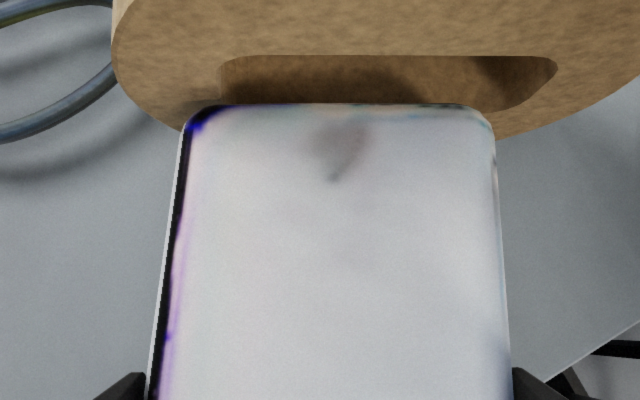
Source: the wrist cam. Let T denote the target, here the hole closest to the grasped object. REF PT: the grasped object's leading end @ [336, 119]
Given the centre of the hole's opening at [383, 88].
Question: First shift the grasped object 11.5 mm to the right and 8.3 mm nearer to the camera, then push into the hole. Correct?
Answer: Not yet. Swing the grasped object's back end 4° to the right and 8° further from the camera, pivoting on its leading end. Turn it 9° clockwise, as seen from its back end. Then make that move, and guide it straight in.
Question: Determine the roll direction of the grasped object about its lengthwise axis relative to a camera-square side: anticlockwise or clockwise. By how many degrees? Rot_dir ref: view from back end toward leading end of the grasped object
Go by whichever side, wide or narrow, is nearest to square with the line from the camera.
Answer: 4° anticlockwise
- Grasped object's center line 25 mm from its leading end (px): [333, 216]
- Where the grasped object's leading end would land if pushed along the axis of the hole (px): [336, 105]
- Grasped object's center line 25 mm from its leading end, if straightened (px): [341, 219]
